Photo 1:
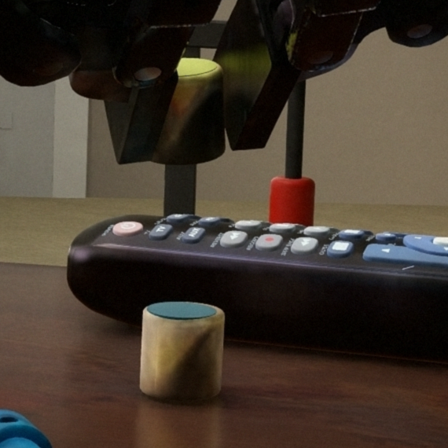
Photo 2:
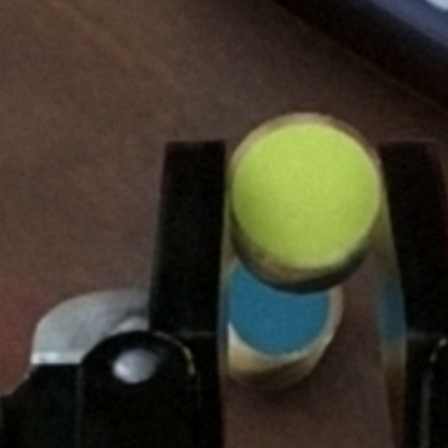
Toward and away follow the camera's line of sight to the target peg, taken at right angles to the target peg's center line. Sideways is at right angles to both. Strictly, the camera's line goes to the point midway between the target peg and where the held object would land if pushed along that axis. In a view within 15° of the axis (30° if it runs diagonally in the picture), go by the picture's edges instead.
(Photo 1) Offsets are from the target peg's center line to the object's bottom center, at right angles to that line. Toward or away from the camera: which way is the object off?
Toward the camera

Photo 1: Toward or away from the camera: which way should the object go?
Away from the camera

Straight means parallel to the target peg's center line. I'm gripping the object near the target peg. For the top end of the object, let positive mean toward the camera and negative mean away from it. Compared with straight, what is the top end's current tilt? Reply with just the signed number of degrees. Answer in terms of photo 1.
11.3

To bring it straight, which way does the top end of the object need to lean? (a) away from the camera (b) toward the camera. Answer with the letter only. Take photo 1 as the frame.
a

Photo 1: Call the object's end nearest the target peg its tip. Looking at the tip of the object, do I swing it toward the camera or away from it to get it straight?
Toward

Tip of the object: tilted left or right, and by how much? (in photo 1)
Right by 4.8°

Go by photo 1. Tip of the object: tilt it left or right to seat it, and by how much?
Left by 4.8°

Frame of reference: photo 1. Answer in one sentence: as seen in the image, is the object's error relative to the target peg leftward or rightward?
Its error is leftward.

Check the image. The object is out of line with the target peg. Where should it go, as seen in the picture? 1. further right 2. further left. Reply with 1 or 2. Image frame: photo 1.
1

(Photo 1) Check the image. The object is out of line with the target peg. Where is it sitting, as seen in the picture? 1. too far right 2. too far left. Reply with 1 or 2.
2
